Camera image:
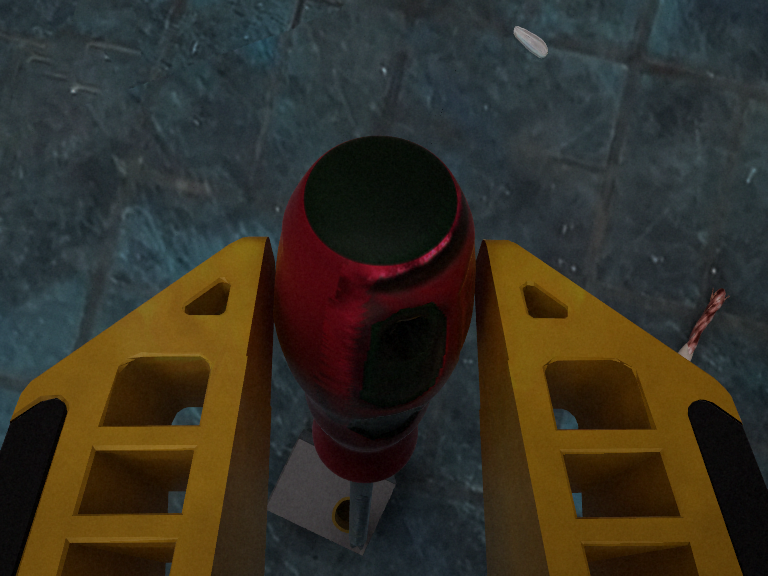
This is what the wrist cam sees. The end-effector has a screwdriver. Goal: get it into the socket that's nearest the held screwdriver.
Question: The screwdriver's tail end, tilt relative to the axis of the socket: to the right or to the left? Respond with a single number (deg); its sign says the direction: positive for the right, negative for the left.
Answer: 1
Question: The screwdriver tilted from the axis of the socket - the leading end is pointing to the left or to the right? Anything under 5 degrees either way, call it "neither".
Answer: neither
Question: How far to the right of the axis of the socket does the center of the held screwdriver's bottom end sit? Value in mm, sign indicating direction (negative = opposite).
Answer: 3
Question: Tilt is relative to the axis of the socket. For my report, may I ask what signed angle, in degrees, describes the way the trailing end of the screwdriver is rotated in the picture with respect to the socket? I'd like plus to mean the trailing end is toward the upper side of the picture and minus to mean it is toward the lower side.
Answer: +23°
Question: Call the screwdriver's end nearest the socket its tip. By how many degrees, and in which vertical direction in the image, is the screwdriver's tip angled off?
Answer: 23° down
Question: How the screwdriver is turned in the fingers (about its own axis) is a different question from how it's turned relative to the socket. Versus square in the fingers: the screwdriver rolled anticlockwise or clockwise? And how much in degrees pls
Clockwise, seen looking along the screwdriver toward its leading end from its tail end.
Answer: Clockwise, 13 degrees
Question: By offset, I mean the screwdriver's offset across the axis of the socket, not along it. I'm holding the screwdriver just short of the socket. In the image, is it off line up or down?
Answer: down
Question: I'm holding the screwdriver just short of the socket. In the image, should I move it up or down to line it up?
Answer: up
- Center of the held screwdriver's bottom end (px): [357, 544]
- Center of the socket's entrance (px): [350, 515]
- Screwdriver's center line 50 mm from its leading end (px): [359, 512]
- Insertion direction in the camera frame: [-0.03, 0.07, 1.00]
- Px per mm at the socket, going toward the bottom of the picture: 3.0
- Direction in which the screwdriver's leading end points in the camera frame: [-0.04, 0.45, 0.89]
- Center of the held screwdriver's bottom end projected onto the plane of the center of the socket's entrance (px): [357, 543]
